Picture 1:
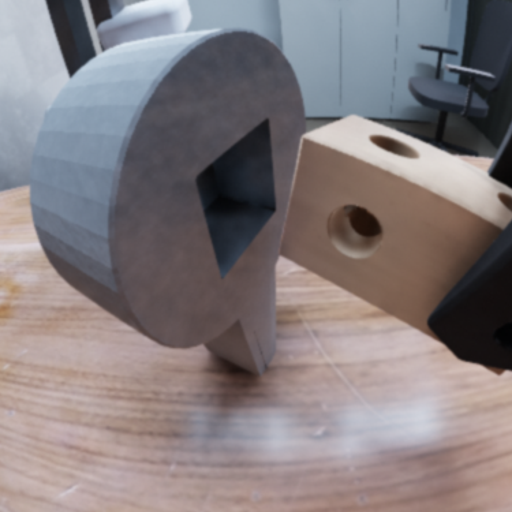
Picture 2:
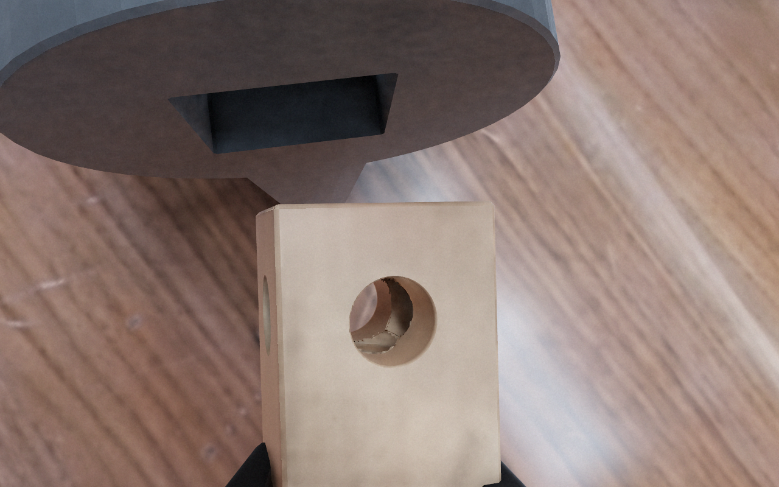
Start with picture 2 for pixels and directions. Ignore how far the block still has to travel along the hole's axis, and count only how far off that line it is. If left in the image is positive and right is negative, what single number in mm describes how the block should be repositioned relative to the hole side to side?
+8.7 mm
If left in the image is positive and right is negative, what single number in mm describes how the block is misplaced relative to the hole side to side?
-8.7 mm
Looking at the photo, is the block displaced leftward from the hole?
No
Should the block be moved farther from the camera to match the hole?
Yes
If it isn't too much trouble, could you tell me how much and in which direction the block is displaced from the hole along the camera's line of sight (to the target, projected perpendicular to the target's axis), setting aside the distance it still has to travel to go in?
4.2 mm toward the camera
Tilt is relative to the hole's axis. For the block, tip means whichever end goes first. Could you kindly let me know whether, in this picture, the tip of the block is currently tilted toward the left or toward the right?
The tip is tilted toward the right.
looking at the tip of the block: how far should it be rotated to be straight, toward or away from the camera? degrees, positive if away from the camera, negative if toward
+6.6°
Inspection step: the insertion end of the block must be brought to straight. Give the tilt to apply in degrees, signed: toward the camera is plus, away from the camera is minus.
-6.6°
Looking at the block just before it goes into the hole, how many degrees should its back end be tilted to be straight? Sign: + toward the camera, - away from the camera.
+6.6°
